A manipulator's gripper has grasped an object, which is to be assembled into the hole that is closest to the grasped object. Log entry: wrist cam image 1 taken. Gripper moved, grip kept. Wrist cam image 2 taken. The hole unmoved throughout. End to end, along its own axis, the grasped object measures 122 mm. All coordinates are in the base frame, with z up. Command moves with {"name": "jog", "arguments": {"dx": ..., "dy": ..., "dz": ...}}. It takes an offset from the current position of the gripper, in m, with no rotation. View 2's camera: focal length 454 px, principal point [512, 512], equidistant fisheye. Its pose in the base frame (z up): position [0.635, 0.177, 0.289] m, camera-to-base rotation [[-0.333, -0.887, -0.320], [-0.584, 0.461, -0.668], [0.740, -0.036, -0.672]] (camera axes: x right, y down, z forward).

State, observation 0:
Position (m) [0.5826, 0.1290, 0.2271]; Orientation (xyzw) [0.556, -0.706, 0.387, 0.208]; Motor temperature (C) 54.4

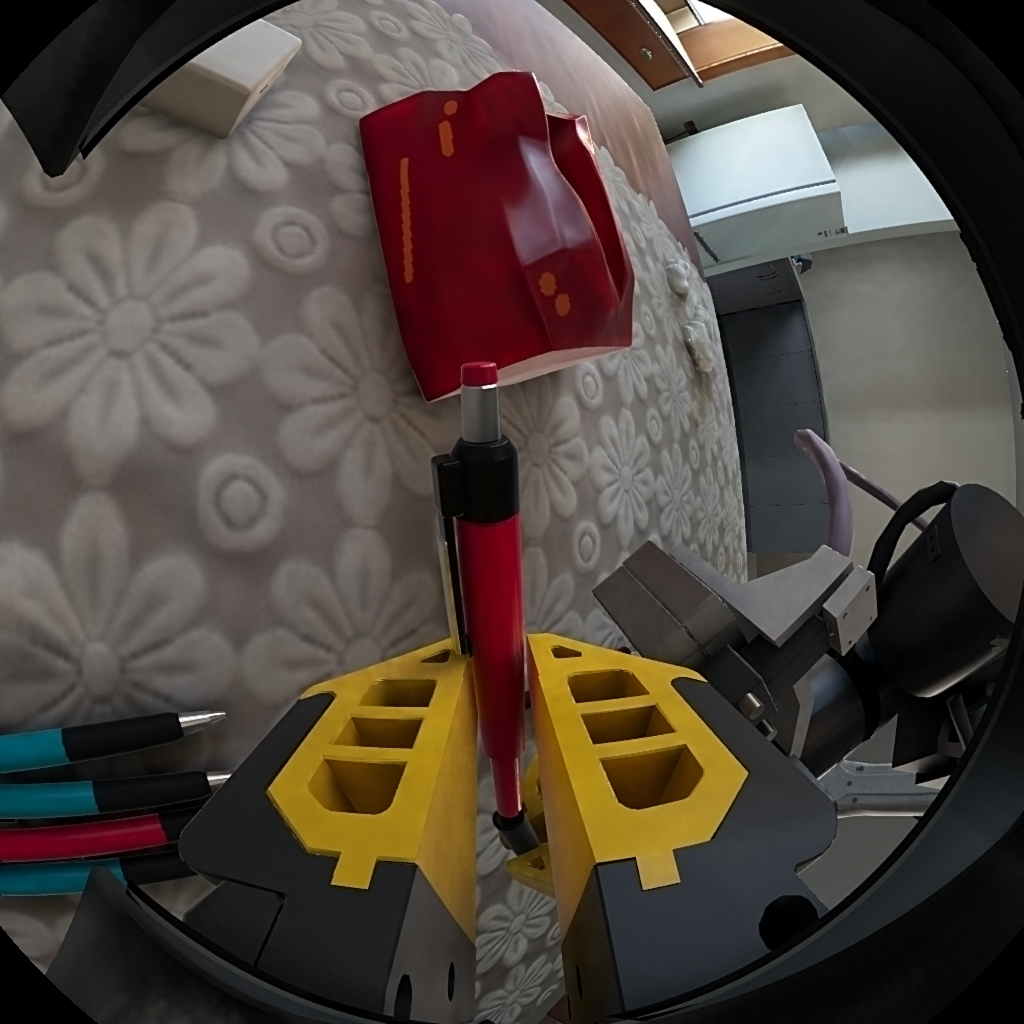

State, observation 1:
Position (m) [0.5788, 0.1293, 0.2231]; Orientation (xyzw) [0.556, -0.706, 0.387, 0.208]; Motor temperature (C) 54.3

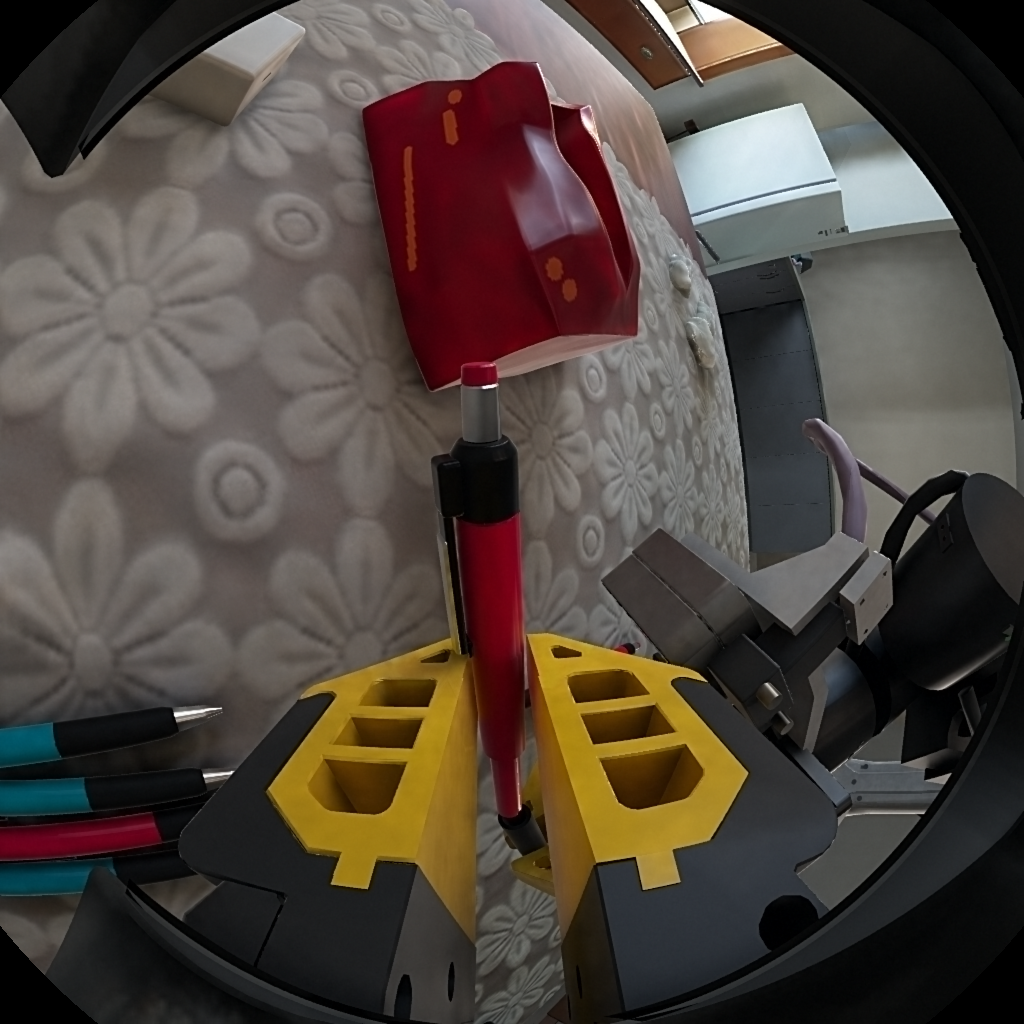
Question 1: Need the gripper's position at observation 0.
[0.5826, 0.1290, 0.2271]

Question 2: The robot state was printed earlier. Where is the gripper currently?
[0.5788, 0.1293, 0.2231]

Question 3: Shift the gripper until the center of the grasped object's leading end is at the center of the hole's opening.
{"name": "jog", "arguments": {"dx": -0.0063, "dy": 0.0000, "dz": -0.0007}}
